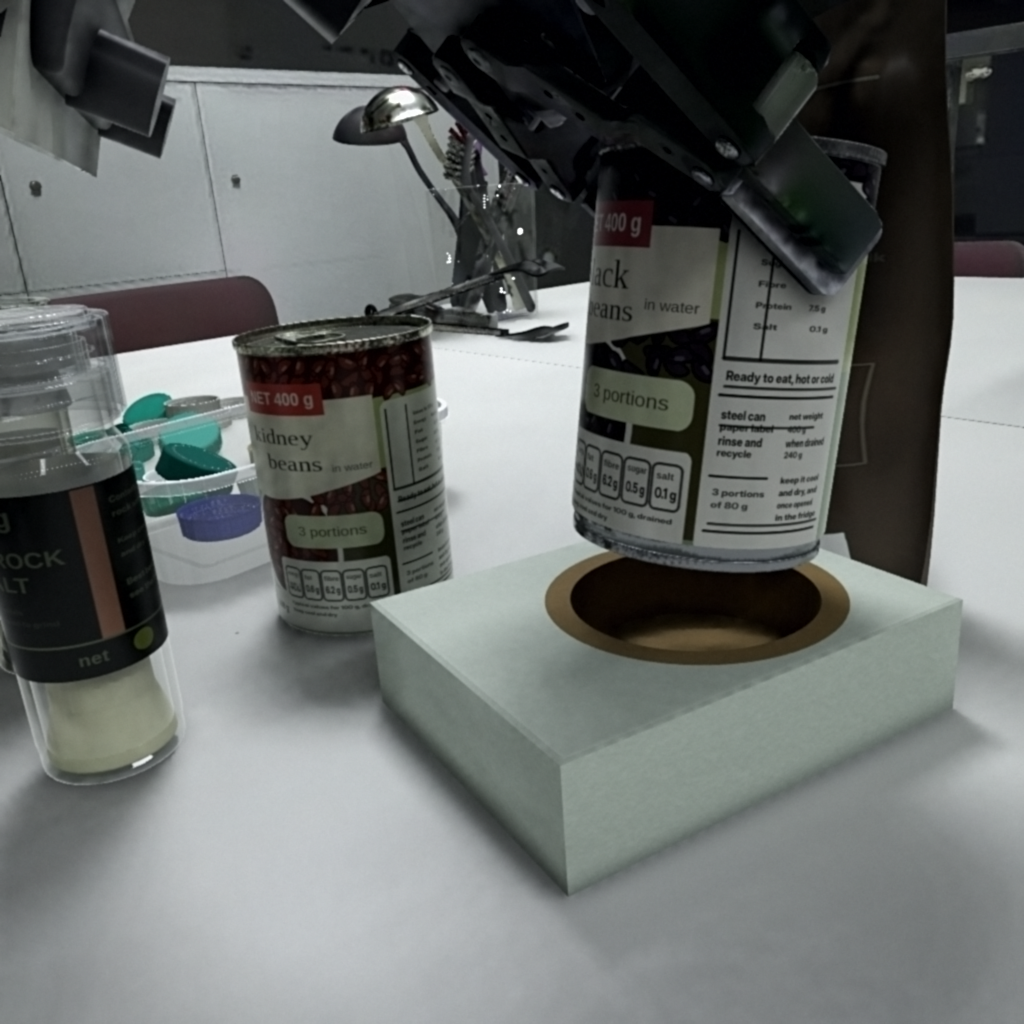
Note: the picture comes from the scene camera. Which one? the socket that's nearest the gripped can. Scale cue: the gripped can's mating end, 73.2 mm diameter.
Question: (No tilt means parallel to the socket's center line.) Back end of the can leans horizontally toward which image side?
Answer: Right
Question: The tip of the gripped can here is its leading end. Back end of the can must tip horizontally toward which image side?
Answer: Left
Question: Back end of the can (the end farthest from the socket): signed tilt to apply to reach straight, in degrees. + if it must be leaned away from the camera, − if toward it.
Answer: -5.2°
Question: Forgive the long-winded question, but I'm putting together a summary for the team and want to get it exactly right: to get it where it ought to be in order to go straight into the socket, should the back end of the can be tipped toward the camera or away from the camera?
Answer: Toward
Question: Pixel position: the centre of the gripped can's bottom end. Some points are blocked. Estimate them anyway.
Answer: [693, 533]
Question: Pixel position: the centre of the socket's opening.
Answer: [692, 593]
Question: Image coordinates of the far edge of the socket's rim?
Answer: [692, 548]
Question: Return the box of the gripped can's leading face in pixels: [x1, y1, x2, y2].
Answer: [573, 502, 818, 572]
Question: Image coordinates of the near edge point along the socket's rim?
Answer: [693, 651]
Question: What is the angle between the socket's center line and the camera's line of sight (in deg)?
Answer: 65.8°
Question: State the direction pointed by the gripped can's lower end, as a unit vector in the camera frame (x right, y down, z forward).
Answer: [-0.06, 0.96, 0.26]
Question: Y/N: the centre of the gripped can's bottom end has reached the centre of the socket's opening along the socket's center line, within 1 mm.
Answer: no
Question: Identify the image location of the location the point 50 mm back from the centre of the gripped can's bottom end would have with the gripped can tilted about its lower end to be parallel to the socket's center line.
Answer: [691, 366]
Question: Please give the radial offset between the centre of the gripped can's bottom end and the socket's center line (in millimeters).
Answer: 1 mm
